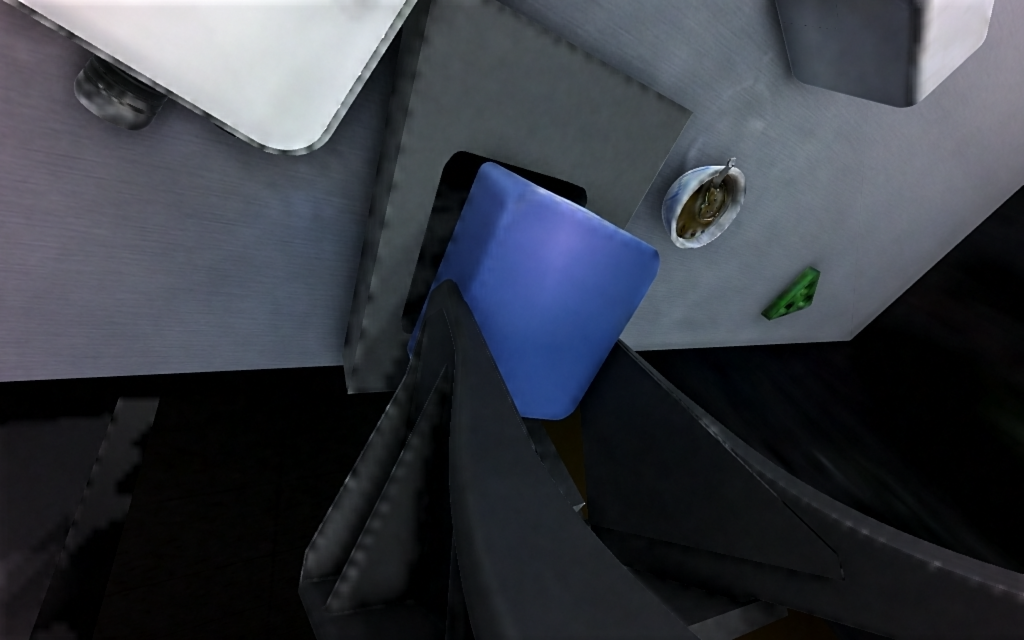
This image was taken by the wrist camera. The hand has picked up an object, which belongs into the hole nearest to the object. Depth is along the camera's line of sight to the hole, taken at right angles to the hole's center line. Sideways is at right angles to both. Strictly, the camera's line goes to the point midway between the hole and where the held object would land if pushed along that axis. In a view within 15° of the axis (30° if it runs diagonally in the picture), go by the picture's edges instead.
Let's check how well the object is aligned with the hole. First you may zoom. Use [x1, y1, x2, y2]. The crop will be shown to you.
[350, 90, 690, 430]
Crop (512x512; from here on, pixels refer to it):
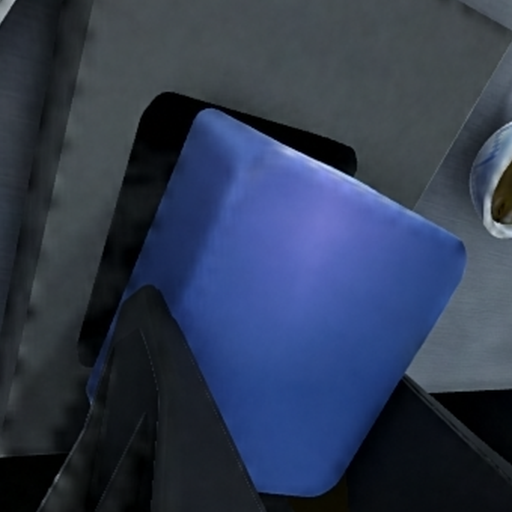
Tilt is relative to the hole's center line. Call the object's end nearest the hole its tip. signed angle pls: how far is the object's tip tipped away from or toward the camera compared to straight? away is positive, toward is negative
+11°
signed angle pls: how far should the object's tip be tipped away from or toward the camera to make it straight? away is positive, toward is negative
-11°
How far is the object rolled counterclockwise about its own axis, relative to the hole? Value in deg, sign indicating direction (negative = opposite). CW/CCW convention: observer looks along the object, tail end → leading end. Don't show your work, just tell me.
-9
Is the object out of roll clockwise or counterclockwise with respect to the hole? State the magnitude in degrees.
clockwise, 9°
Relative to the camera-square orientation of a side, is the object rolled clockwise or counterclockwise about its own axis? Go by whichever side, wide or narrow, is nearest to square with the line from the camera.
counterclockwise
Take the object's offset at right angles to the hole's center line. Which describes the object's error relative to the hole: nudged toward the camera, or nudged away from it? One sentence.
It's nudged away from the camera.
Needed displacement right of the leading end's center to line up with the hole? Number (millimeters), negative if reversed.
-0.2
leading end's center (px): (237, 292)
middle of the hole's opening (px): (215, 261)
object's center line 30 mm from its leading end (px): (291, 349)
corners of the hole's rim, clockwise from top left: (150, 83), (367, 149), (255, 370), (70, 367)
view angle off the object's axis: 33°
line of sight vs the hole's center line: 40°
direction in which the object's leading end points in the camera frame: [-0.39, -0.47, 0.79]
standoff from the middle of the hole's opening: 11.0 mm
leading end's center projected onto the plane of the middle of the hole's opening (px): (221, 268)
